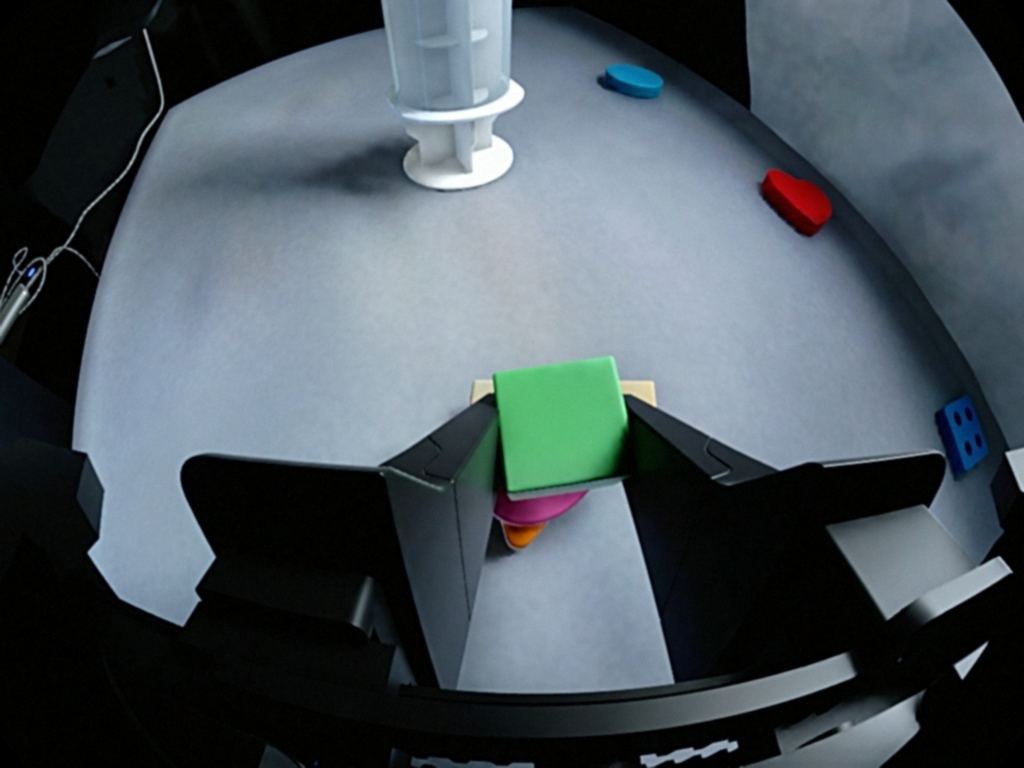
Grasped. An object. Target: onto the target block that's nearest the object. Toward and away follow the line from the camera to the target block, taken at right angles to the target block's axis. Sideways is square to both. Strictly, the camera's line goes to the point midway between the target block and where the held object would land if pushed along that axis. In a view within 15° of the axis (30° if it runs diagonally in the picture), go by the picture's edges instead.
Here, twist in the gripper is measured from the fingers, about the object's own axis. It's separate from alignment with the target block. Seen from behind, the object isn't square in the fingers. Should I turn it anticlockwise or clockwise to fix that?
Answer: clockwise
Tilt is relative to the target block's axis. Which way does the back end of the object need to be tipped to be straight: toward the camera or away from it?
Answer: The back end needs to be tipped away from the camera.
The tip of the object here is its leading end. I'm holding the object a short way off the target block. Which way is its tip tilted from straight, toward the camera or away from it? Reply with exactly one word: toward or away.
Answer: away
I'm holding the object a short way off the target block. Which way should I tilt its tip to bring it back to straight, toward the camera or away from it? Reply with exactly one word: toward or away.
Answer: toward
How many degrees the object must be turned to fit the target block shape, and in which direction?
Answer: 6.8° clockwise
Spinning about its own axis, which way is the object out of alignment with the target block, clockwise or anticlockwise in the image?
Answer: It's out anticlockwise.
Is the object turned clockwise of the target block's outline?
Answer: No.
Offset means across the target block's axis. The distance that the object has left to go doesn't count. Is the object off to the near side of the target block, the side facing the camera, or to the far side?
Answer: near
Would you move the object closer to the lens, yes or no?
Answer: No
